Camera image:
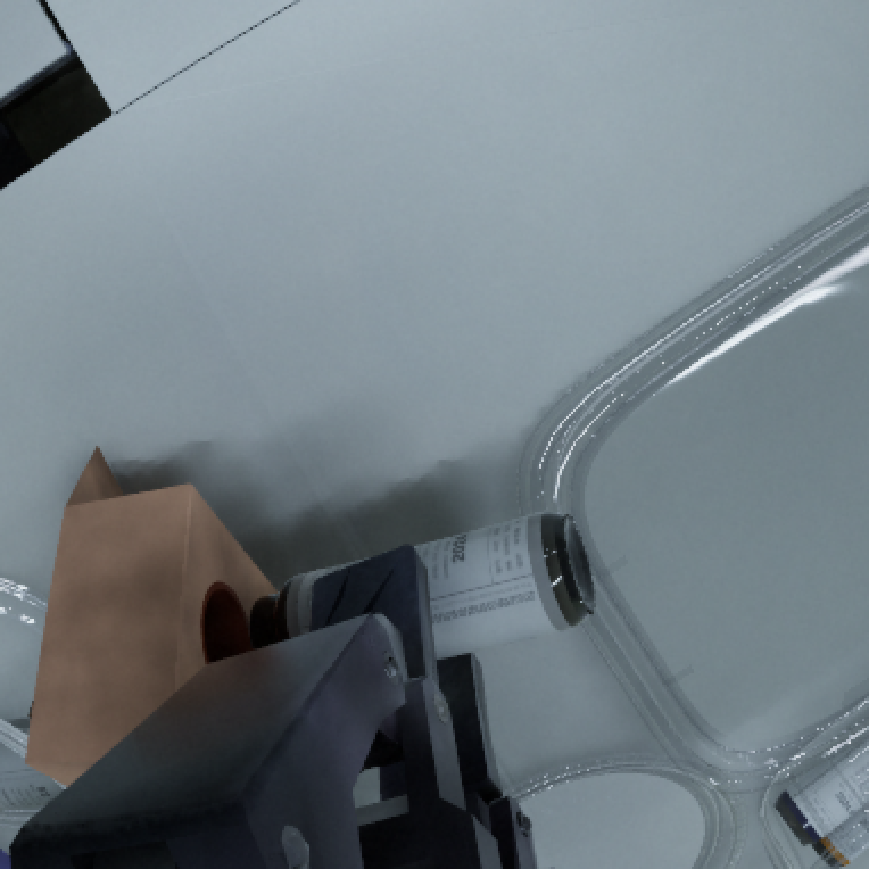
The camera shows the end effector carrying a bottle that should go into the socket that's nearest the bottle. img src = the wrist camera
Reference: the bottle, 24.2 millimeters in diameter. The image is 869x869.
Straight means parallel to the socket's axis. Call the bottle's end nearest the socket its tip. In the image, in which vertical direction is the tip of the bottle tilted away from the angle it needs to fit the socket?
Down

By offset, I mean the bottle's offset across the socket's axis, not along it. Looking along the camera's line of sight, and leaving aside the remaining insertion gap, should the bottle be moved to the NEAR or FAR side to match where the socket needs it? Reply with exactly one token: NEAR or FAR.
NEAR

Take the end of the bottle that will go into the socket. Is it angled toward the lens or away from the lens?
Away from the lens

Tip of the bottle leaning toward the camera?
No

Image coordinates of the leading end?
(272, 635)

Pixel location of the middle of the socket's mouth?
(229, 646)

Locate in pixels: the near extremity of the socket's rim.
(206, 649)

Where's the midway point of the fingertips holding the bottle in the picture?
(401, 625)

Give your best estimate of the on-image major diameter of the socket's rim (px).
117 px

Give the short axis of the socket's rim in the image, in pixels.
45 px

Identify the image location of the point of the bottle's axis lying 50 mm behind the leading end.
(485, 588)

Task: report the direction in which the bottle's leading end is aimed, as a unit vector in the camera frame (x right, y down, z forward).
[-0.89, 0.34, 0.31]

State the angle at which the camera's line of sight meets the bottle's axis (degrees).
59.7°

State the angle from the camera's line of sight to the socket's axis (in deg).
67.8°

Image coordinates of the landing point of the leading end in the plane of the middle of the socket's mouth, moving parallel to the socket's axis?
(251, 638)
